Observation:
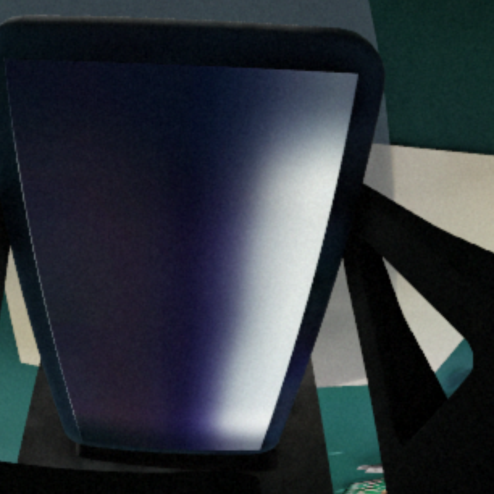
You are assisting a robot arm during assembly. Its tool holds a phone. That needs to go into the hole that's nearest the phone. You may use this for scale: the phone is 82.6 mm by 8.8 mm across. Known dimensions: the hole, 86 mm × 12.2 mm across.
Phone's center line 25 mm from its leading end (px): (171, 418)
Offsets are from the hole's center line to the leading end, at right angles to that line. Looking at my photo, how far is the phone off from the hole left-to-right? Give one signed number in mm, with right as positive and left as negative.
-4.8 mm
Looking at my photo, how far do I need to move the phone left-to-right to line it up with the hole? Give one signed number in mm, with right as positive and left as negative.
+4.8 mm
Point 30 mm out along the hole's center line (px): (191, 431)
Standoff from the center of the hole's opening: 12.1 mm
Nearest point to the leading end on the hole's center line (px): (183, 447)
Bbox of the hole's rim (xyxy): [77, 434, 278, 471]
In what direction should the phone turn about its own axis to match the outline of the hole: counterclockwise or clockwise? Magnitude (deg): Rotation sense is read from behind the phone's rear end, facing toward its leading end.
1° counterclockwise
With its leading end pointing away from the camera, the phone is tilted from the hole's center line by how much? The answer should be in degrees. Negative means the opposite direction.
-1
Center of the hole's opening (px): (179, 456)
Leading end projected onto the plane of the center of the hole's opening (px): (167, 455)
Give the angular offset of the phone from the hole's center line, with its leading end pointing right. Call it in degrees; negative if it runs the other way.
8
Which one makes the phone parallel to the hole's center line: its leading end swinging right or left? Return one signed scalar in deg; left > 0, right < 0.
8
